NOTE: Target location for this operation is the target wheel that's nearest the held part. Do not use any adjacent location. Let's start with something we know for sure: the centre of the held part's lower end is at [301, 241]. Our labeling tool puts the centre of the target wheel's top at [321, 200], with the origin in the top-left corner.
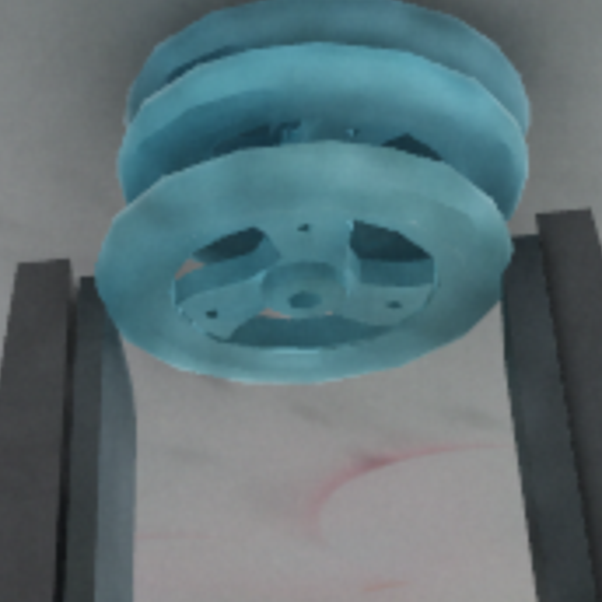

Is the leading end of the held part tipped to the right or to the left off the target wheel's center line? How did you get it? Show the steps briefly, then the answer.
Leading end at [301, 241]
10 mm back along its center line: [309, 360]
If it were straight, that would be at [300, 362]
The difference has a component of 9.5 px to the right
At about 13.86 px/mm, that's 9.5 / 13.86 = 0.7 mm
Its rear end leans asin(0.7 / 10) = 4° that way, so its leading end points to the left
Final answer: Left
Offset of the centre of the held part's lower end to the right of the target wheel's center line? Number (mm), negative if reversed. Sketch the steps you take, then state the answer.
Leading end at [301, 241], target wheel at [321, 200]
Gap along the axis ≈ 3.1 mm
Pushed straight on, it lands at [301, 205]
Its miss has a component of 19.9 px to the left
Scale that way ≈ 13.42 px/mm
Offset = 19.9 / 13.42 = 1.5 mm
Final answer: -1.5
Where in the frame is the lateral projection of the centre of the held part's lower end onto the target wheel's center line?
[321, 237]
